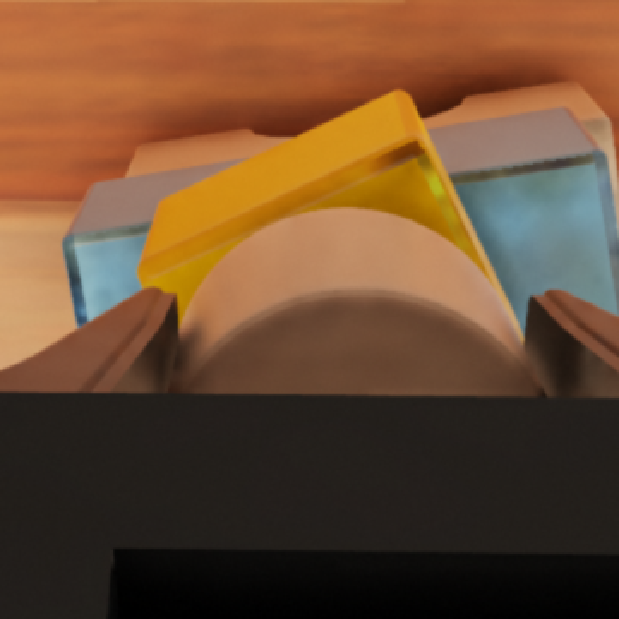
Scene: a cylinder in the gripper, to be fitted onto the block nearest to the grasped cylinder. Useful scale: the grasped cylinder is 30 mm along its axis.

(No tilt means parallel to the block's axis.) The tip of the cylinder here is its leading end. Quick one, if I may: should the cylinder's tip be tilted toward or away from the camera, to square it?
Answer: Toward
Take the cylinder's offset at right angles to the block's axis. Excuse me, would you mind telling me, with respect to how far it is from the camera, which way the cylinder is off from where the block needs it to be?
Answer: Too near the camera
